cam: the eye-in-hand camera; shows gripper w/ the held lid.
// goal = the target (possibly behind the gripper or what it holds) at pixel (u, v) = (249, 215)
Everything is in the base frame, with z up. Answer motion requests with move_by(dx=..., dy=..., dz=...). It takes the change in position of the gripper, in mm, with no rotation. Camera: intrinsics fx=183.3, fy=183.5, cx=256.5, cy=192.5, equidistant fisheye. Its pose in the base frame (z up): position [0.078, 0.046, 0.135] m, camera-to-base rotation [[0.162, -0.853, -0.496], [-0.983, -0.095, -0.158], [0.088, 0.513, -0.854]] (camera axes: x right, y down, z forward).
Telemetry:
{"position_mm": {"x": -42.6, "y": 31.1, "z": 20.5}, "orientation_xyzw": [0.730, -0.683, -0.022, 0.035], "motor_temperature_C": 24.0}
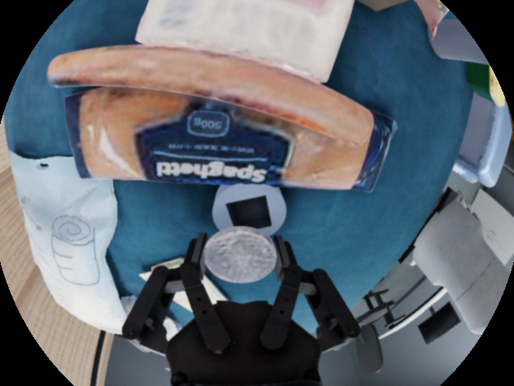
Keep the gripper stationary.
move_by(dx=0.0, dy=0.0, dz=0.0)

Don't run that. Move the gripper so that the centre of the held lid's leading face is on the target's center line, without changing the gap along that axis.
move_by(dx=33.8, dy=-4.4, dz=0.0)

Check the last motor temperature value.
24.0 C
